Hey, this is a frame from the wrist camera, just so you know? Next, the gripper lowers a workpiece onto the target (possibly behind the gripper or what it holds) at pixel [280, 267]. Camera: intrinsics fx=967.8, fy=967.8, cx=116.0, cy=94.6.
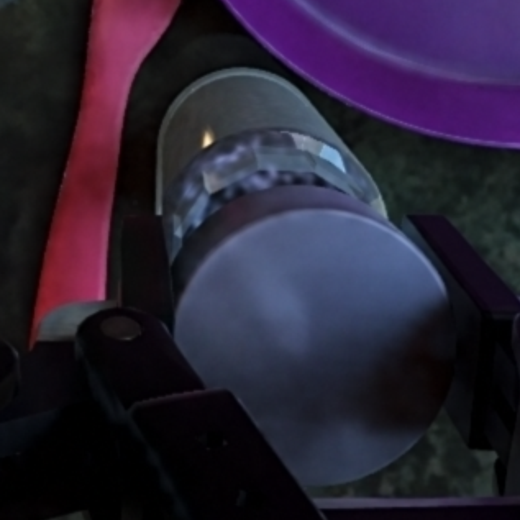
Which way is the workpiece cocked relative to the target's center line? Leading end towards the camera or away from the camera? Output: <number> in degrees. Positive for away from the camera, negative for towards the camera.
1
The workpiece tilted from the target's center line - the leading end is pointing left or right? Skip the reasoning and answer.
left
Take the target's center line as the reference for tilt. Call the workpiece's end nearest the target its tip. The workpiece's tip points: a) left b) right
a
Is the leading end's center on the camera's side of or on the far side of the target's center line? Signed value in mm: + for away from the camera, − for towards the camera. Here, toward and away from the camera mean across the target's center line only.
5.3
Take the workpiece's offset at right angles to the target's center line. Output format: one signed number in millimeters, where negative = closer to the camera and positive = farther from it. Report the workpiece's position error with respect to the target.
5.3
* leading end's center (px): (293, 315)
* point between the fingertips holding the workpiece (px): (276, 266)
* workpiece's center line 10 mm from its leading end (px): (305, 338)
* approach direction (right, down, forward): [0.05, -0.17, 0.98]
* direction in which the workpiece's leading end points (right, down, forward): [-0.01, -0.13, 0.99]
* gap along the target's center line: 7.7 mm
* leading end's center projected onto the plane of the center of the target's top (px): (287, 296)
